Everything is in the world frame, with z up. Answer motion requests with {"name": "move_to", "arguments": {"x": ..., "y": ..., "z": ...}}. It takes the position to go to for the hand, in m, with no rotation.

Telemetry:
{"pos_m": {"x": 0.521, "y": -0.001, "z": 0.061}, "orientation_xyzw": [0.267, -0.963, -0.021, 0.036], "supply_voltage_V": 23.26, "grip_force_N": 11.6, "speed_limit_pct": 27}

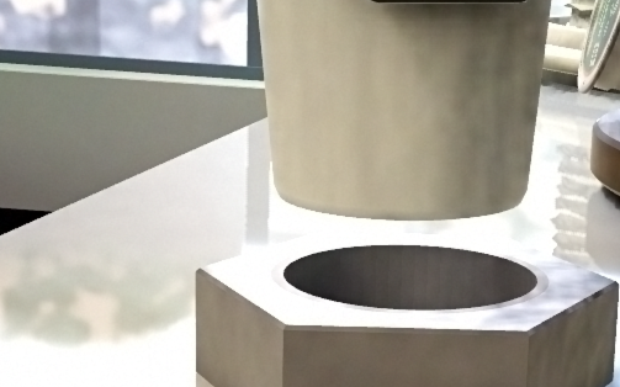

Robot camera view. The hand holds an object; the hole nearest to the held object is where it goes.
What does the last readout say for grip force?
11.6 N

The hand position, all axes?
{"x": 0.521, "y": -0.001, "z": 0.061}
